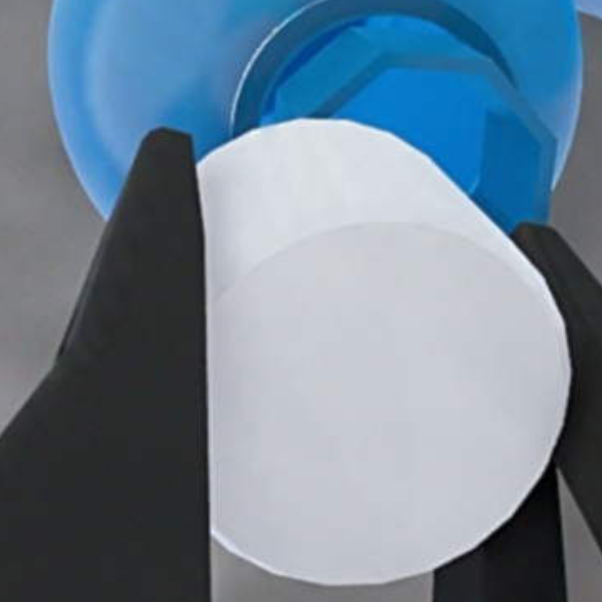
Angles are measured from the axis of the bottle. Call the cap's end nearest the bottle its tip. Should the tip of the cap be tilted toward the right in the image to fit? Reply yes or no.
yes

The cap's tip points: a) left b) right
a

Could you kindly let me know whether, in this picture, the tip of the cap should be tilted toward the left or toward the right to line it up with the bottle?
The tip should be tilted toward the right.

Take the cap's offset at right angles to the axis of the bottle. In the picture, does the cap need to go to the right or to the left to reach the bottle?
It needs to go to the right.

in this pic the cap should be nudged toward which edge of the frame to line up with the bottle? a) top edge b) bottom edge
a

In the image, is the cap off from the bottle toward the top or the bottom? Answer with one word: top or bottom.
bottom

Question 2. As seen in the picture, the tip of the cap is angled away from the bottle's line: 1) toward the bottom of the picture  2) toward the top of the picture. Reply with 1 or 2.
2

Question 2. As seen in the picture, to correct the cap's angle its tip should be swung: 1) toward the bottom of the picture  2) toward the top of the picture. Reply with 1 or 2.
1
